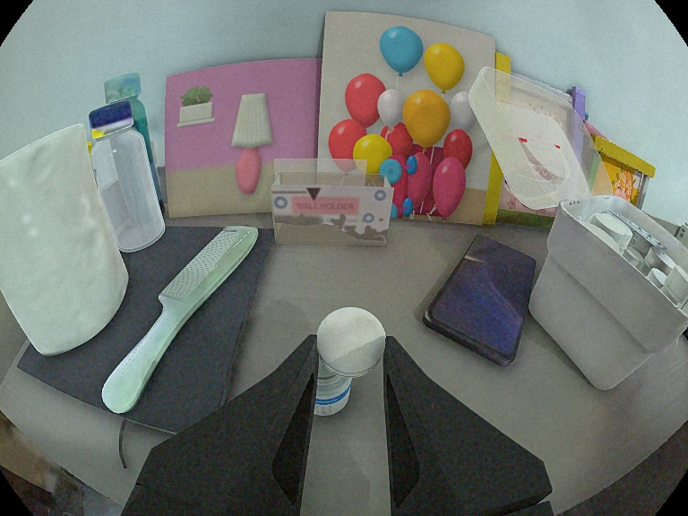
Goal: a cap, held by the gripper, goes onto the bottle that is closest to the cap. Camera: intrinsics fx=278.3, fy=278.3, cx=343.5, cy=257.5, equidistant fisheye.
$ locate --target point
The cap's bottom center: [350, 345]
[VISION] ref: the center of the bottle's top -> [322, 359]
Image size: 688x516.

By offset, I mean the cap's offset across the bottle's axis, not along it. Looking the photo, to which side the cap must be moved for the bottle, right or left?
Left

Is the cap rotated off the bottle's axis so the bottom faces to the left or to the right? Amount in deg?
Right, 2°

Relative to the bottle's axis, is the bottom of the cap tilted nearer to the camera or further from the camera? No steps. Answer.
Further

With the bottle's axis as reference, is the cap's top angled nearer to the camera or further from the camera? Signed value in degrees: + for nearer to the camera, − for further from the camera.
+21

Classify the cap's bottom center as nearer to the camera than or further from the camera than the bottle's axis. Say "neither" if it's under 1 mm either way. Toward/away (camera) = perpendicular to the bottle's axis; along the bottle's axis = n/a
Nearer
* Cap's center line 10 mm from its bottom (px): [350, 340]
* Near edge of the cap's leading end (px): [349, 378]
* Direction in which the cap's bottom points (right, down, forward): [-0.01, 0.52, 0.85]
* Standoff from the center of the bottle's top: 0.0148 m
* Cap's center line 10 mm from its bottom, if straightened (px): [351, 331]
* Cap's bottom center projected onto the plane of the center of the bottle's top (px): [348, 363]
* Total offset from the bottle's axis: 0.0118 m
